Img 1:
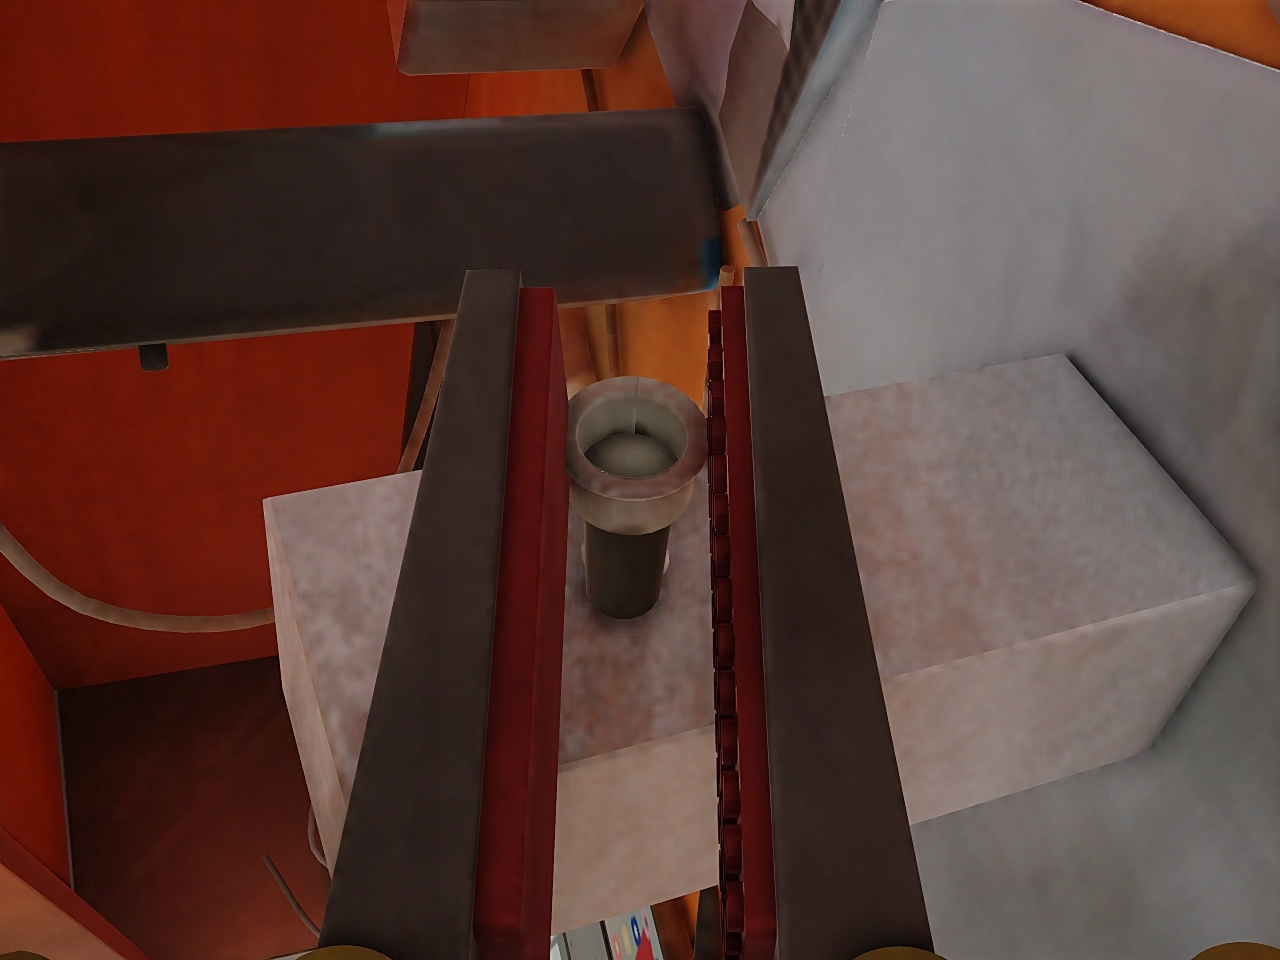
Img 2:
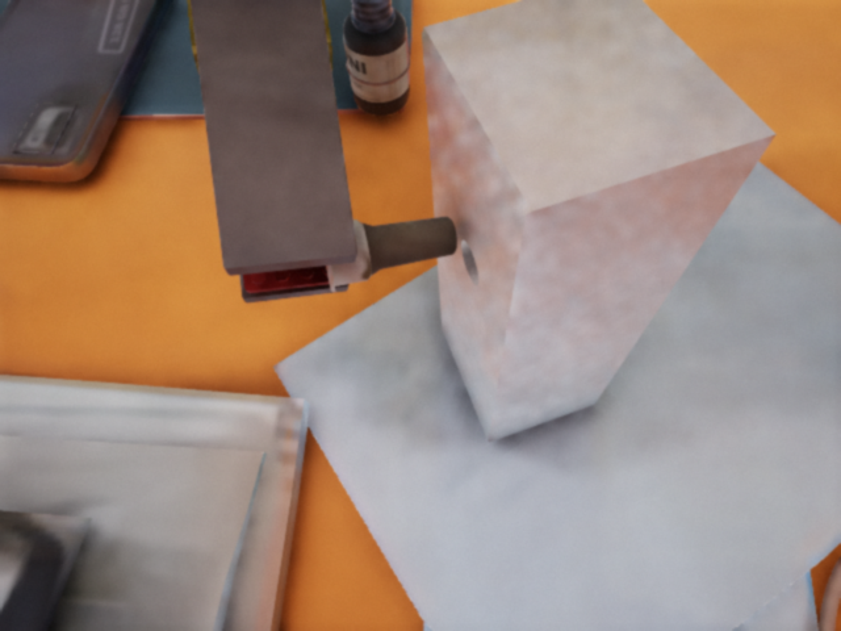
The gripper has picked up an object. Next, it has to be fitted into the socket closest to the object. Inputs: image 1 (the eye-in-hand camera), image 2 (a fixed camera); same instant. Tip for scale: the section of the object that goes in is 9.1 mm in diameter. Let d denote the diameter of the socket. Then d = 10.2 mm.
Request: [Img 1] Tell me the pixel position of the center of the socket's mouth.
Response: [625, 554]

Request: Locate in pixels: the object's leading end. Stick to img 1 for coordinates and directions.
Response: [622, 590]

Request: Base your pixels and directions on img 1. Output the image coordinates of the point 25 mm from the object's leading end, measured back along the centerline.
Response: [631, 448]

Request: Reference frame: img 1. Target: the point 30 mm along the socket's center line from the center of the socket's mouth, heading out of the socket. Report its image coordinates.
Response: [659, 356]

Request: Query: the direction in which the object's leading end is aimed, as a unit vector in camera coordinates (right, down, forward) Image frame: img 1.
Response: [-0.04, 0.61, 0.79]

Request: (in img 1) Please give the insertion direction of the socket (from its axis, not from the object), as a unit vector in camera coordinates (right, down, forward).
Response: [-0.12, 0.70, 0.71]

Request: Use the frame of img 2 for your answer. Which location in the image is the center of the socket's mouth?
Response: [469, 262]

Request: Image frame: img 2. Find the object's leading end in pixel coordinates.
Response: [452, 235]

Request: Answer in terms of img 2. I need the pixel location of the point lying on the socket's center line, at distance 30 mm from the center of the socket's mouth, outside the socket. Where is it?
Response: [334, 306]

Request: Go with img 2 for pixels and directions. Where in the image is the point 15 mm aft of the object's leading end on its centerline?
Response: [383, 246]

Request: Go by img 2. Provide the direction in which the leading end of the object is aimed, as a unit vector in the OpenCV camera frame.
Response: [0.97, -0.19, 0.16]

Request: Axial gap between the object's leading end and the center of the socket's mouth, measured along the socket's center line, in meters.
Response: 0.0016 m

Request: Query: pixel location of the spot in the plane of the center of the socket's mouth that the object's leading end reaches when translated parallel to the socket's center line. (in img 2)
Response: [459, 232]

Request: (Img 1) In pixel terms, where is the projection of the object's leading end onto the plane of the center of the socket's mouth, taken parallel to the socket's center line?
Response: [621, 599]

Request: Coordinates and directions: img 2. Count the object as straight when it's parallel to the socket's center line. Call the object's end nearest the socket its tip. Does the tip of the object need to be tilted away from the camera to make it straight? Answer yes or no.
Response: no

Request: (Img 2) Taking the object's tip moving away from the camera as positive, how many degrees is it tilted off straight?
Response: 3°

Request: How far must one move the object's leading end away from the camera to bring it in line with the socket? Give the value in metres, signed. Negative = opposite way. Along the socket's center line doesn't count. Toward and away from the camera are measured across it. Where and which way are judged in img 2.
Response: -0.0011

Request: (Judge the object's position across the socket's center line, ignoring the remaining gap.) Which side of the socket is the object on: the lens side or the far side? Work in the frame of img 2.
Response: the far side
